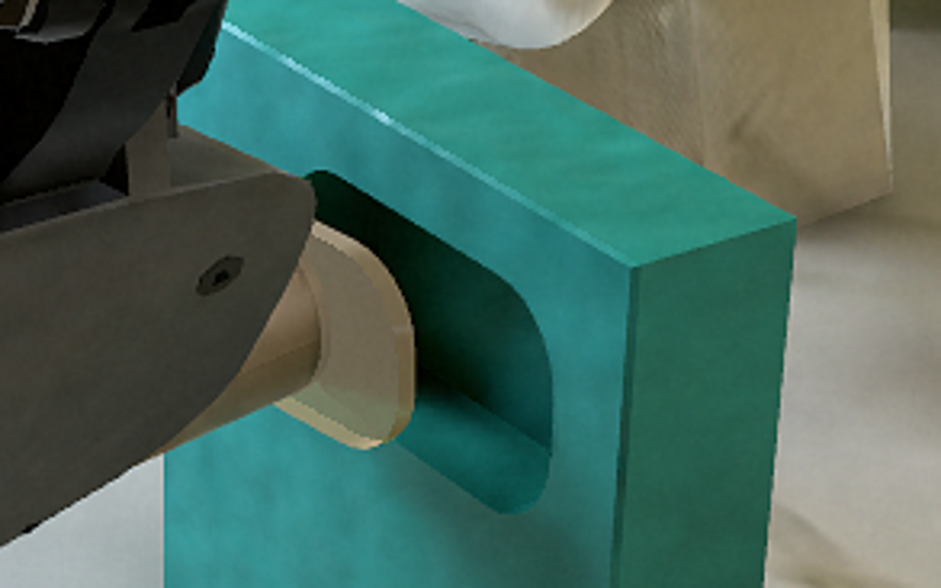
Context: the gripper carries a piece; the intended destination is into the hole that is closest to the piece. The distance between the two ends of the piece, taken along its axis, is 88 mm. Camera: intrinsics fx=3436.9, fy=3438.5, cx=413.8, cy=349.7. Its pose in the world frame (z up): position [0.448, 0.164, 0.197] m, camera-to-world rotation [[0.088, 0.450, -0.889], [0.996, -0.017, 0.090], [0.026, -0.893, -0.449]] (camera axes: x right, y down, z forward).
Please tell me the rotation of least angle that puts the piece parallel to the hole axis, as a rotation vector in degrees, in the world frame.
[-3, -2, -7]
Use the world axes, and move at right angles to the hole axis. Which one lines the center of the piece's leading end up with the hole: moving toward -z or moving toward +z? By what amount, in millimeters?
0.0 mm
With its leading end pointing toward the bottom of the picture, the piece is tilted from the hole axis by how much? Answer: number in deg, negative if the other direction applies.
-6
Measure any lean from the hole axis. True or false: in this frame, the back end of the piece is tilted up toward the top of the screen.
False
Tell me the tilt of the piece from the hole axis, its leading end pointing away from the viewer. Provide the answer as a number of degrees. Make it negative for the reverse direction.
4
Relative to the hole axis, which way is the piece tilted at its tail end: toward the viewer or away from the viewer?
Toward
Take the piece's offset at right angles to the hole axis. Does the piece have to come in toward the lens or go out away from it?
in
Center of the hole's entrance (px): (412, 339)
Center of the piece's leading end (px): (274, 295)
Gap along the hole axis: 5.5 mm
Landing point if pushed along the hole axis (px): (322, 282)
